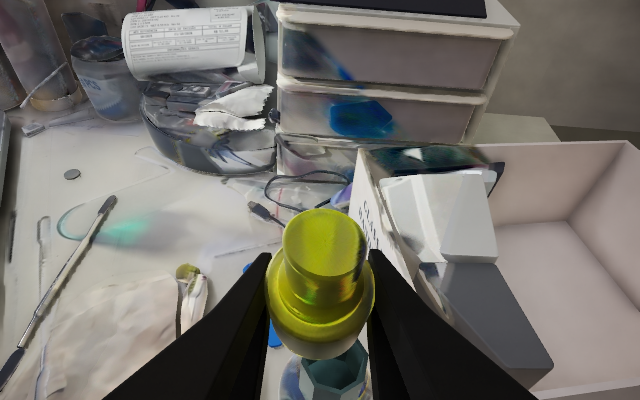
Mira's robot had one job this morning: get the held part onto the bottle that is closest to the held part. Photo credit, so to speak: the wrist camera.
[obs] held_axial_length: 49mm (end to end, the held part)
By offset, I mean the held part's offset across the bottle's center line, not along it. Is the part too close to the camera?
No.
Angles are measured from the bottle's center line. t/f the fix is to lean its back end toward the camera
false
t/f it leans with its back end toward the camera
true
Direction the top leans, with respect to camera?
Toward the camera.
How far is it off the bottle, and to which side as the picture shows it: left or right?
8.6 mm to the left
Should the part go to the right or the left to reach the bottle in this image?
The right
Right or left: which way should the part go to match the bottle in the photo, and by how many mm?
Right, 8.6 mm
